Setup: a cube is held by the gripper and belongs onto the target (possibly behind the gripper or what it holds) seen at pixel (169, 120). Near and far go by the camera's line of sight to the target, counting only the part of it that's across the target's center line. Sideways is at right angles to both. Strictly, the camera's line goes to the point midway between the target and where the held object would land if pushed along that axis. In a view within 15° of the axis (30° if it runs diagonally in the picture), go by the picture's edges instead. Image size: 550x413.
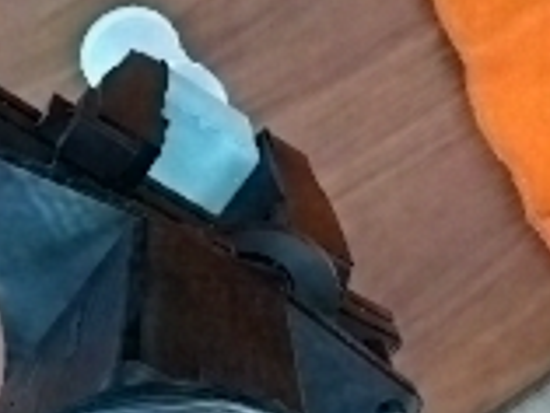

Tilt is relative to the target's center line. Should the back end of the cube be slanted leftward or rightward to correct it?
It should be slanted rightward.
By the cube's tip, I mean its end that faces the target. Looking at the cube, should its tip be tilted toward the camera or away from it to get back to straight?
toward
